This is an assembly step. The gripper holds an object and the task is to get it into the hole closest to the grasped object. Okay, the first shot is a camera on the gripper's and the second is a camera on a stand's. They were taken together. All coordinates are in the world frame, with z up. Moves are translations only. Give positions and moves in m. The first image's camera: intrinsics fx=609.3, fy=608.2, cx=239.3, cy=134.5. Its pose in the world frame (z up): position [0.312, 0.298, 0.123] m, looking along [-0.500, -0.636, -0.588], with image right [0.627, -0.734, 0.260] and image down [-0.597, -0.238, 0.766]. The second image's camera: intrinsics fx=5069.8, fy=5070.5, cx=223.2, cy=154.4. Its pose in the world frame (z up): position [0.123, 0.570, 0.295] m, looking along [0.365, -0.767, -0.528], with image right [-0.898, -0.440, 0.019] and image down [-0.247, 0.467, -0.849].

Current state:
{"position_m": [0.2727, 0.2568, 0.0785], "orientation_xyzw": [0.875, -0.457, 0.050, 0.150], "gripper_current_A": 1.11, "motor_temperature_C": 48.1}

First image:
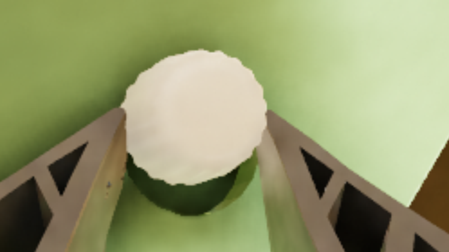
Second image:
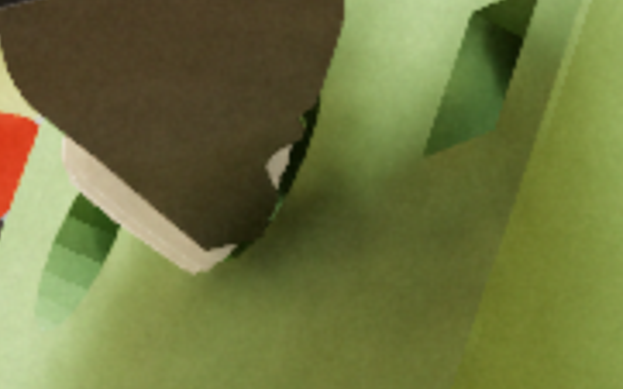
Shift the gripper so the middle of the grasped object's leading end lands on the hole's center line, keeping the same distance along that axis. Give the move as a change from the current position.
[-0.0006, -0.0017, 0.0024]
